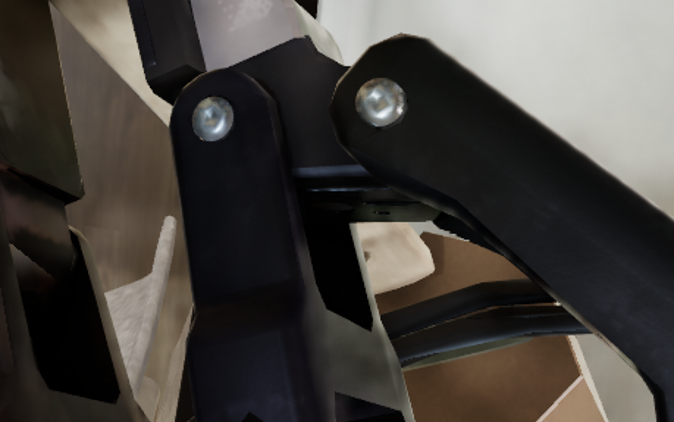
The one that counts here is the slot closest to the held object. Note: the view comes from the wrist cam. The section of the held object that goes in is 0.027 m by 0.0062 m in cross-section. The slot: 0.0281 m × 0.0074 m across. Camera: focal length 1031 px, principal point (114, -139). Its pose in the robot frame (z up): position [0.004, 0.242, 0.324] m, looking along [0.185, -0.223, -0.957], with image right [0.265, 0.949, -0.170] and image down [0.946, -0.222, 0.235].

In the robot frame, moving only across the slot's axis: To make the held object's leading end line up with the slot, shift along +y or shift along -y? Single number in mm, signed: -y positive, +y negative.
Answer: -13

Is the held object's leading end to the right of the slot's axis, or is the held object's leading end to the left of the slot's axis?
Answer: left

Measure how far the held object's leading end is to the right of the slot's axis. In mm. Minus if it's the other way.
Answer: -13

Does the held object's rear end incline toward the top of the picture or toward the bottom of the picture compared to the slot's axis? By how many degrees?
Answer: 2.1° down

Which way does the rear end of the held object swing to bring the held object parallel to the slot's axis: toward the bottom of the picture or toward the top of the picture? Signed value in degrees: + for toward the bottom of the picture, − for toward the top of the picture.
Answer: -2.1

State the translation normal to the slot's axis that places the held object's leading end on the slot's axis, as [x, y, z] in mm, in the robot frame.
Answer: [5.6, 13.5, 13.6]

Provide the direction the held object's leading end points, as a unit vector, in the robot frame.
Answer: [0.83, 0.19, -0.52]

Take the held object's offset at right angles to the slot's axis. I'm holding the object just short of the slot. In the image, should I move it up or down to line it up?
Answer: down
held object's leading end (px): (380, 281)
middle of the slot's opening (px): (456, 339)
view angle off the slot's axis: 23.5°
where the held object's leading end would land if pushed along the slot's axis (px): (383, 285)
